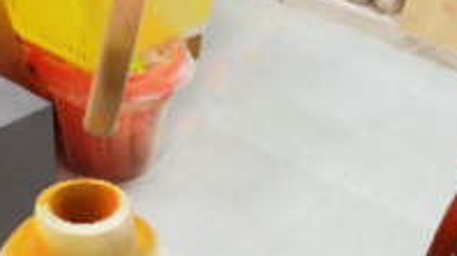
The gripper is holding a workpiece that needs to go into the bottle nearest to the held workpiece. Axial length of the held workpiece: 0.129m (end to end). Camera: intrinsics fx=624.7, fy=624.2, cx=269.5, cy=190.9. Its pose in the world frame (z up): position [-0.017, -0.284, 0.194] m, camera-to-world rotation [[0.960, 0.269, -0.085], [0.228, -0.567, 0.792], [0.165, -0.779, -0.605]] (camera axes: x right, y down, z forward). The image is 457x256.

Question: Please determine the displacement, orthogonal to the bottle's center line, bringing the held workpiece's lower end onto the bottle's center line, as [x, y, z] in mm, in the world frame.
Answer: [-1.4, -5.1, 0.0]
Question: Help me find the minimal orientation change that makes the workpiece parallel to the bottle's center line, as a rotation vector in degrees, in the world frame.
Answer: [-7, -8, 0]
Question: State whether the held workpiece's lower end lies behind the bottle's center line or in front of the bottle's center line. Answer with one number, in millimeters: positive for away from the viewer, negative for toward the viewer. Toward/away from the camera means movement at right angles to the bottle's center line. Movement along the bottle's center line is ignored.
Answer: 3.9
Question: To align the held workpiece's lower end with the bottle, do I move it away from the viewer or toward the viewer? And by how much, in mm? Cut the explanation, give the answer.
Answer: Toward, 3.9 mm
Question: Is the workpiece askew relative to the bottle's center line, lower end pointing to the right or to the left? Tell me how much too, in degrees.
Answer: Left, 4°
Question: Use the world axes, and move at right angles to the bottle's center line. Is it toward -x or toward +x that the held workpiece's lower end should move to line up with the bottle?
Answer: -x
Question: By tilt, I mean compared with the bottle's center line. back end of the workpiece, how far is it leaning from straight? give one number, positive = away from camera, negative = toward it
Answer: -10°
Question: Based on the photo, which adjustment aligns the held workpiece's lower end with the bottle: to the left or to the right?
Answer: Left
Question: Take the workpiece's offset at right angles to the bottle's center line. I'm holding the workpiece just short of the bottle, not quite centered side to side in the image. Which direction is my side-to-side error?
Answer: Rightward.
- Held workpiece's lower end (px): [99, 128]
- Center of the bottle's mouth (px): [84, 203]
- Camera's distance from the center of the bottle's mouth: 14.7 cm
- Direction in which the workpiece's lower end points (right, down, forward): [-0.27, 0.65, 0.71]
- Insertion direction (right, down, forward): [-0.16, 0.78, 0.61]
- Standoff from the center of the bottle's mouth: 17.5 mm
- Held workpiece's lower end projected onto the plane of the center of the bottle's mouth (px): [99, 192]
